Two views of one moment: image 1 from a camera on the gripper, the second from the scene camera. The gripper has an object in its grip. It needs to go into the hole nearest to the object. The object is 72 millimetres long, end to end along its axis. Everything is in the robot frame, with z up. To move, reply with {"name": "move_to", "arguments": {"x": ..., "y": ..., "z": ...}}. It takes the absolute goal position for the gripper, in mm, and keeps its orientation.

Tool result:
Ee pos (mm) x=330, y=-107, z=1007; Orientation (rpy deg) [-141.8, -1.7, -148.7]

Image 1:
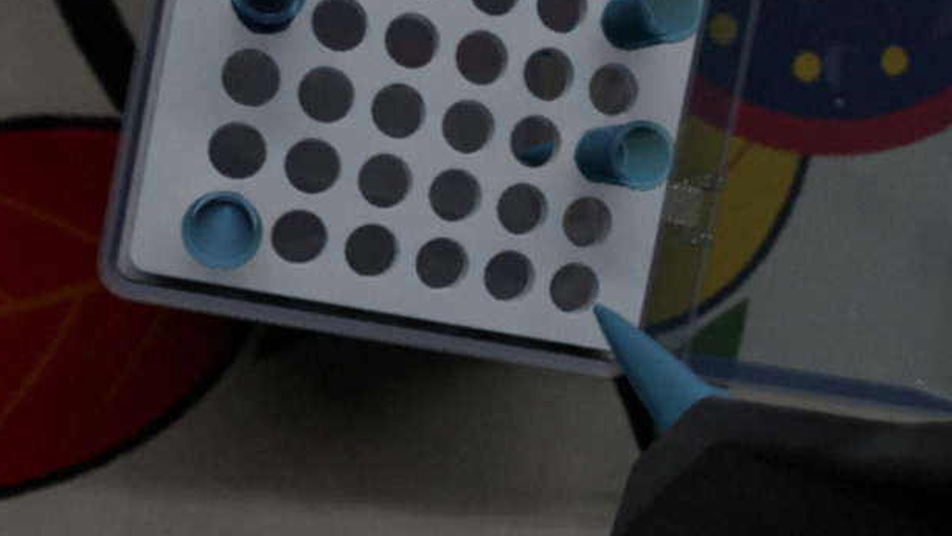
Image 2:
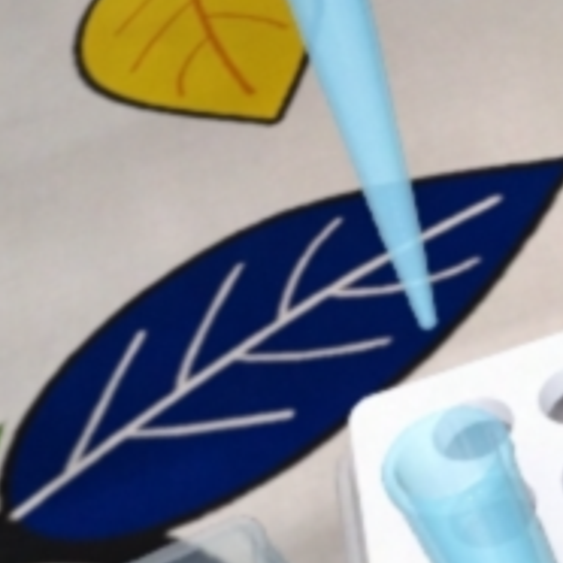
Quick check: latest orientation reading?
[-141.8, -1.7, -148.7]
